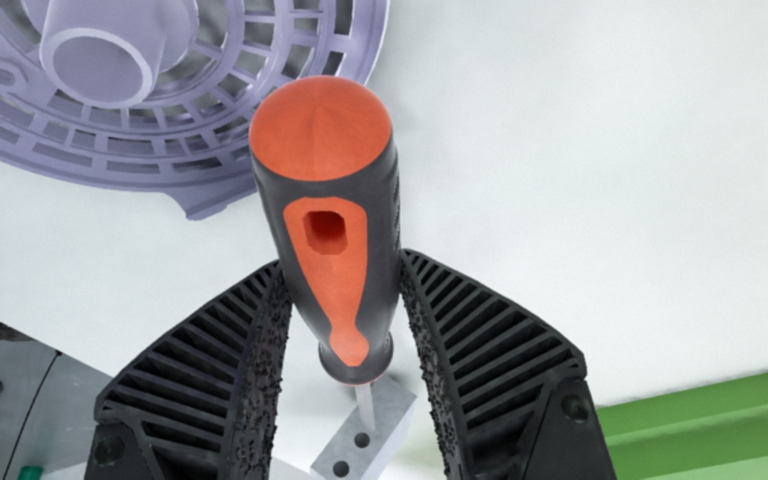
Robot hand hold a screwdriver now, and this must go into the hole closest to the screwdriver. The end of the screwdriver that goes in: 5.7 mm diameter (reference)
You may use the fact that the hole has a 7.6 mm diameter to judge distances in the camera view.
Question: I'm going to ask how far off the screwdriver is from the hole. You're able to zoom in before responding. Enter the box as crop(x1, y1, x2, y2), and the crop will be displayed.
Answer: crop(300, 380, 400, 480)
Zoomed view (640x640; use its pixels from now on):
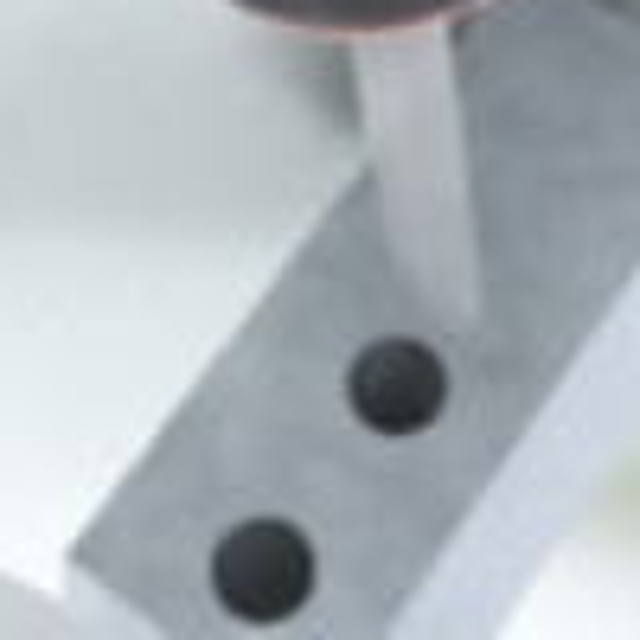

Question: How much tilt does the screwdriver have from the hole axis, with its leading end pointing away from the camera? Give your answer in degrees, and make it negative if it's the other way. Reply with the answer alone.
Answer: 8

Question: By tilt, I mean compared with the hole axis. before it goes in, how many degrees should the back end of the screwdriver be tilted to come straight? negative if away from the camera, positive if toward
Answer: -8°

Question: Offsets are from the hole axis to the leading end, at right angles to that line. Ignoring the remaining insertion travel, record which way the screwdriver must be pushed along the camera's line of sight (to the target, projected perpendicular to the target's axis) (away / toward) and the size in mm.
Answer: Toward, 1.3 mm

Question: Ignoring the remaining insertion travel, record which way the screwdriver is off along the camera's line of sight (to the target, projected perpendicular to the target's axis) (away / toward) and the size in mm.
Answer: Away, 1.3 mm

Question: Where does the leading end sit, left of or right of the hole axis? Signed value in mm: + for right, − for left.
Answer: 3.0

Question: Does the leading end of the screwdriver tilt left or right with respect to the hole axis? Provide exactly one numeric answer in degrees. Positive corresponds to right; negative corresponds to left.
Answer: 5

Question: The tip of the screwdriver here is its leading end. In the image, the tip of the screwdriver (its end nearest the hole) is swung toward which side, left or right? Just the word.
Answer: right
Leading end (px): [446, 331]
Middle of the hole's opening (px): [397, 385]
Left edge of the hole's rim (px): [346, 378]
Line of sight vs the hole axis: 22°
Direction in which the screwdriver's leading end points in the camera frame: [0.02, 0.57, 0.82]
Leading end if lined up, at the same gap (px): [402, 342]
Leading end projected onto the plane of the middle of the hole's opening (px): [439, 374]
